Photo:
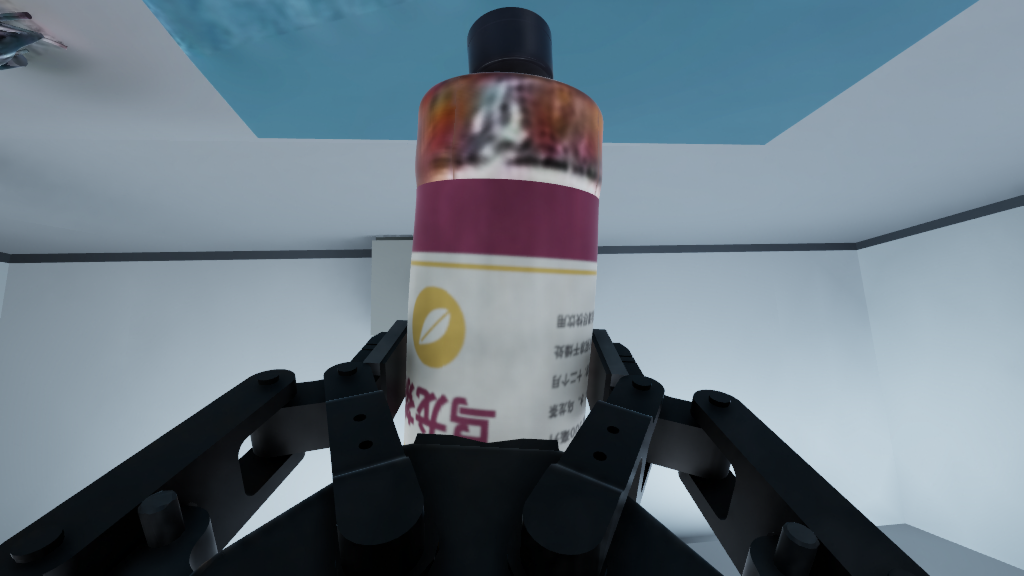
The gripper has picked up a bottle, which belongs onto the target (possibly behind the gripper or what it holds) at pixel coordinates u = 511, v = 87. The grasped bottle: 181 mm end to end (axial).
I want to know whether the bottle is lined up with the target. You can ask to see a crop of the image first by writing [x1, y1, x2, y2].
[250, 20, 680, 450]
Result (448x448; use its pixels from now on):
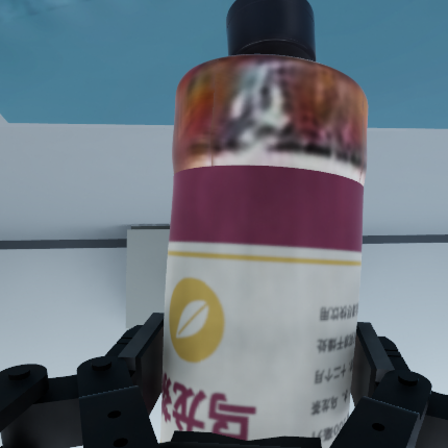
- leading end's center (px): (272, 92)
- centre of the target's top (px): (272, 70)
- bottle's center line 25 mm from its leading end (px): (268, 167)
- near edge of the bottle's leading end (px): (268, 48)
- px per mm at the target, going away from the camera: 1.9
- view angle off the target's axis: 54.5 degrees
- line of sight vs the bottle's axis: 69.2 degrees
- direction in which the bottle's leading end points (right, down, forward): [0.06, -1.00, -0.06]
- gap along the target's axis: 10.1 mm
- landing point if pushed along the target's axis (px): (271, 64)
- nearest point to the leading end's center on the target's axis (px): (273, 97)
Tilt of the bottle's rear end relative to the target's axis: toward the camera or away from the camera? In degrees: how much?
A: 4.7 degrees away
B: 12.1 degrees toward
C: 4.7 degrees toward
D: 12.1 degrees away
D
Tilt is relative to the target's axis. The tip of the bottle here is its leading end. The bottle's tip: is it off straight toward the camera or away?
Toward, by 12.1°.
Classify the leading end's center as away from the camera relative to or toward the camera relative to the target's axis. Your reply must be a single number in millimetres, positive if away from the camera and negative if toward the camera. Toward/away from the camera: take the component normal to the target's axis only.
-3.0
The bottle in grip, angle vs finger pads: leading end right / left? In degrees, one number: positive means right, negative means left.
0.7
